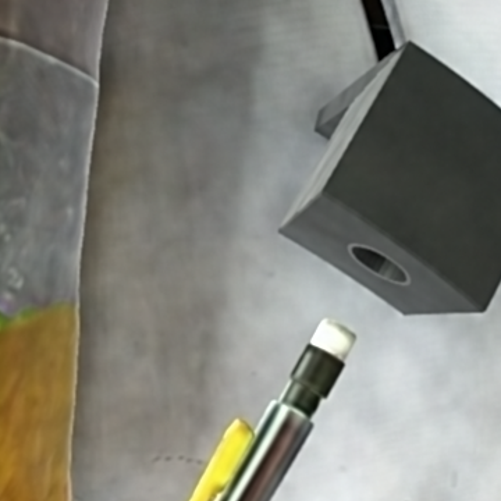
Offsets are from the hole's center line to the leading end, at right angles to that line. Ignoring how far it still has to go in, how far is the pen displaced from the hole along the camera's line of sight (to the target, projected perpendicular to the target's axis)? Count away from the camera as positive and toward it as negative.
+1.8 mm
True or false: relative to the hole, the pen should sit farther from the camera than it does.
False
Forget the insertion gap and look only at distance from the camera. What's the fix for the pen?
Move it toward the camera.
